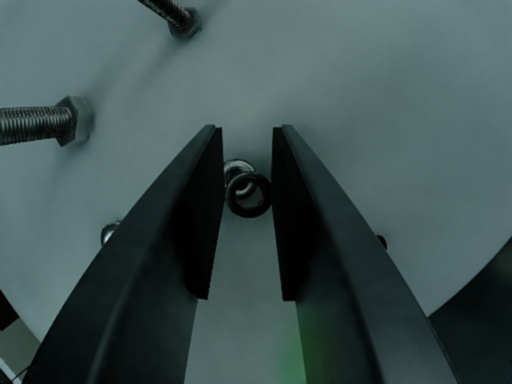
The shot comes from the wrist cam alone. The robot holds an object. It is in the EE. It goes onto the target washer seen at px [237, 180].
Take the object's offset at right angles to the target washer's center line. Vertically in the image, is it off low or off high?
Low
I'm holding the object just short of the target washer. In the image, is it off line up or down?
down
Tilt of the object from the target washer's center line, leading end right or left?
Left
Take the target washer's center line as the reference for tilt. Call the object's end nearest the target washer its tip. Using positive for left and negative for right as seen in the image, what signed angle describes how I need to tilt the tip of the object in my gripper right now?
-10.1°
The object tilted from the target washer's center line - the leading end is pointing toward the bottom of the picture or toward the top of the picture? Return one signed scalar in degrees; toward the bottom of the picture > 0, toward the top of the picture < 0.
-0.2
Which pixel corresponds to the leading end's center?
[248, 194]
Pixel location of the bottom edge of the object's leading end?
[249, 217]
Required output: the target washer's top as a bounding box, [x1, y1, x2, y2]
[217, 159, 257, 200]
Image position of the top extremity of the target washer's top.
[236, 158]
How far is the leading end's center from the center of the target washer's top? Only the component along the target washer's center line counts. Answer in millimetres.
14.5 mm
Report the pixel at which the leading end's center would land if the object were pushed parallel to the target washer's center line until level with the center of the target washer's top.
[255, 186]
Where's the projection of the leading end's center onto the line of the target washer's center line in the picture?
[228, 187]
